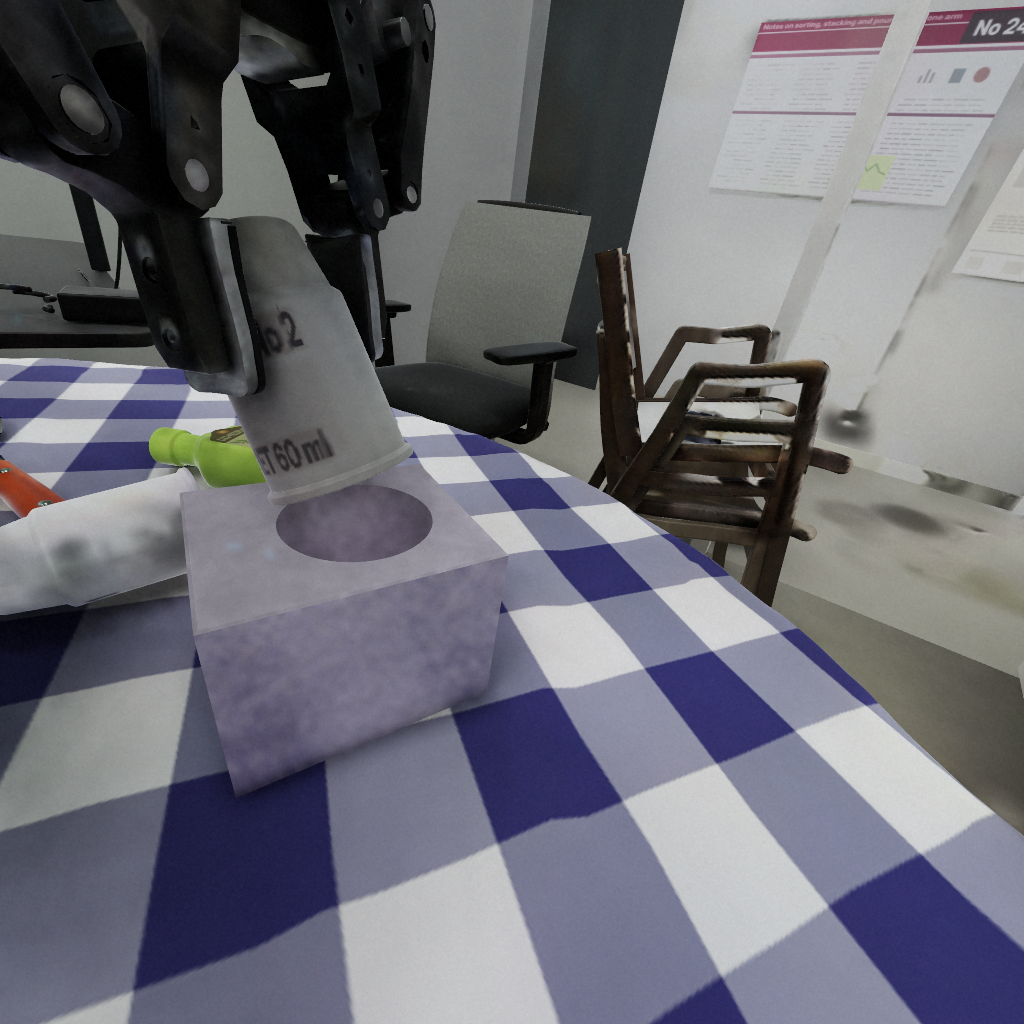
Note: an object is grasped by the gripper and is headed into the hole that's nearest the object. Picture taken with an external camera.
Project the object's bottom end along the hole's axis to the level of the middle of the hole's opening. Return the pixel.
[346, 510]

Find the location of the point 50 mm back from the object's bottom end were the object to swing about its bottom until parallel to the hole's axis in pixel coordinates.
[338, 306]

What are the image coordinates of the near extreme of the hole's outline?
[360, 561]

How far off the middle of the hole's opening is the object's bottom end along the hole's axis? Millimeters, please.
13 mm

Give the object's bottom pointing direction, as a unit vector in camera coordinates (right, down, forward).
[0.29, 0.90, 0.32]

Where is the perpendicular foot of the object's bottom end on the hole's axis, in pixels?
[357, 483]

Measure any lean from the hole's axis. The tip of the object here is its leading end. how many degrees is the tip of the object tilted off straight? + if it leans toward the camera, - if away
+17°

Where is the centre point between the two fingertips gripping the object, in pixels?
[300, 381]

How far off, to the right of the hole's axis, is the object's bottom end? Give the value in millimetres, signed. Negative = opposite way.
-4

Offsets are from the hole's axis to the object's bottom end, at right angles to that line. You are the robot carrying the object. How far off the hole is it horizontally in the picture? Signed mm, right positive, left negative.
-4 mm

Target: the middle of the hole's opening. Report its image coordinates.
[357, 518]

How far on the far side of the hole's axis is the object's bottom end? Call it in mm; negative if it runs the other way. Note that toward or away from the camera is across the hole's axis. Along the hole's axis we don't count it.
6

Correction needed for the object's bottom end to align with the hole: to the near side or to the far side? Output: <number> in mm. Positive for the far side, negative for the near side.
-6

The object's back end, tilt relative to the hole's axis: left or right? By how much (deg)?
left, 20 degrees

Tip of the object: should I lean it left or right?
Left.

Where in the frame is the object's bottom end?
[344, 475]

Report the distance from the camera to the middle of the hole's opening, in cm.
16.1 cm
